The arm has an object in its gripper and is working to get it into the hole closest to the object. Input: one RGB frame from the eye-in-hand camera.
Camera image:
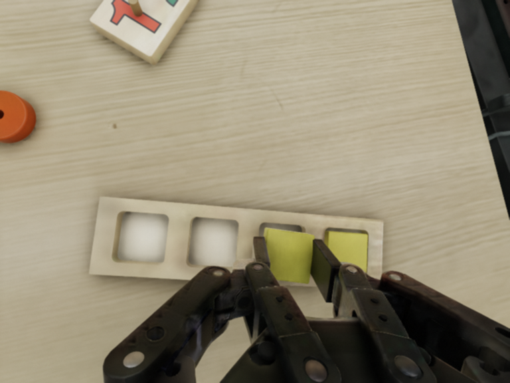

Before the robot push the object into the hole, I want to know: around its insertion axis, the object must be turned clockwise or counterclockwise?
Counterclockwise

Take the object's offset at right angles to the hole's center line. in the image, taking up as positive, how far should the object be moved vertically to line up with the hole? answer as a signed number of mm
+1.1 mm

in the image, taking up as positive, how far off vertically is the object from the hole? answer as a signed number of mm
-1.1 mm

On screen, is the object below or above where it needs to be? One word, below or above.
below

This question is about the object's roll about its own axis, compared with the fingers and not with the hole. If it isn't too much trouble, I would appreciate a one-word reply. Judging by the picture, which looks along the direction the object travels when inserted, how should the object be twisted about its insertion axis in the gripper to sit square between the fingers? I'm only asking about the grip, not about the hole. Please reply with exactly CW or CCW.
CCW

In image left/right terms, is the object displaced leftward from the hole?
Yes

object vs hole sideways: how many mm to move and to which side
1.7 mm, right

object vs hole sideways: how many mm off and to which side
1.7 mm, left
